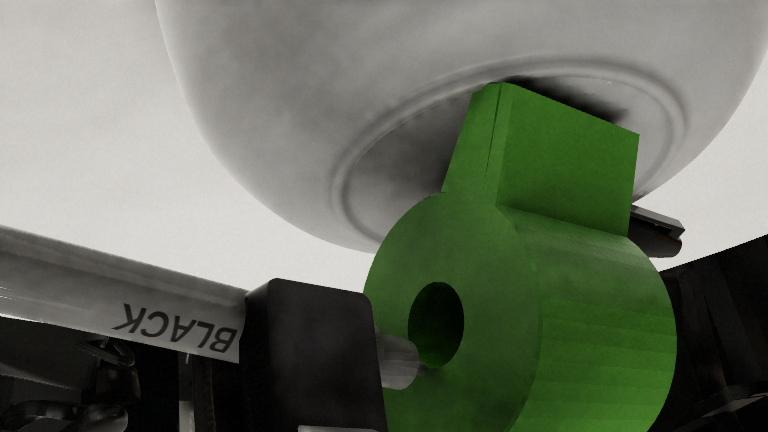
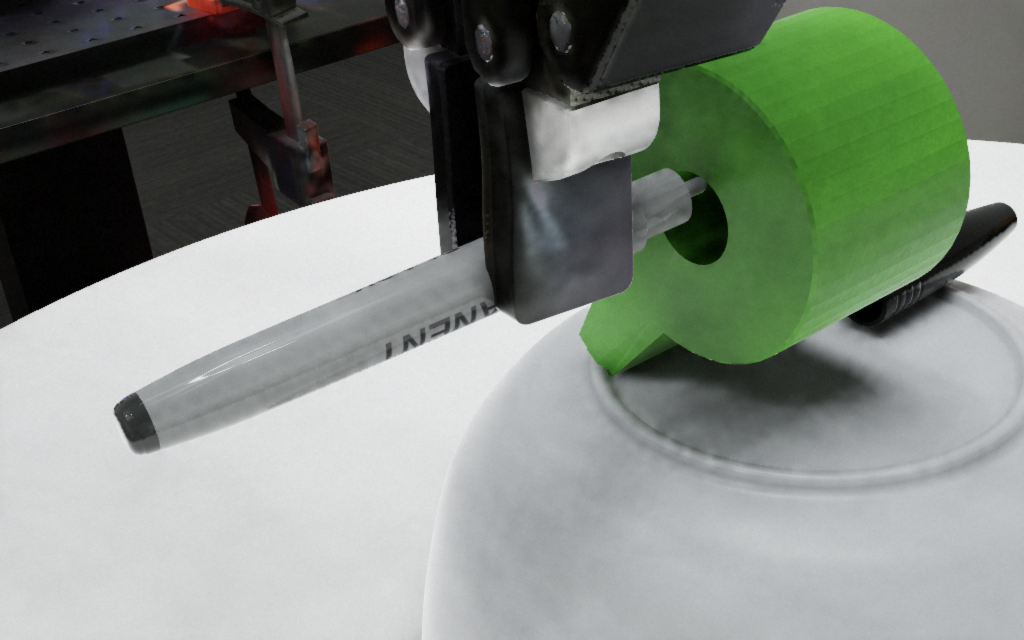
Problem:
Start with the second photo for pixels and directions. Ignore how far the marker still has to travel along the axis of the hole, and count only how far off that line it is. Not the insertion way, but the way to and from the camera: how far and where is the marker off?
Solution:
7.7 mm too close to the camera

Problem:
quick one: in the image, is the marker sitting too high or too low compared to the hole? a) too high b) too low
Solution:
a

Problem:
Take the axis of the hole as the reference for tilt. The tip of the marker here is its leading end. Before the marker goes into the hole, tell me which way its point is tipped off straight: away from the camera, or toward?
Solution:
Toward
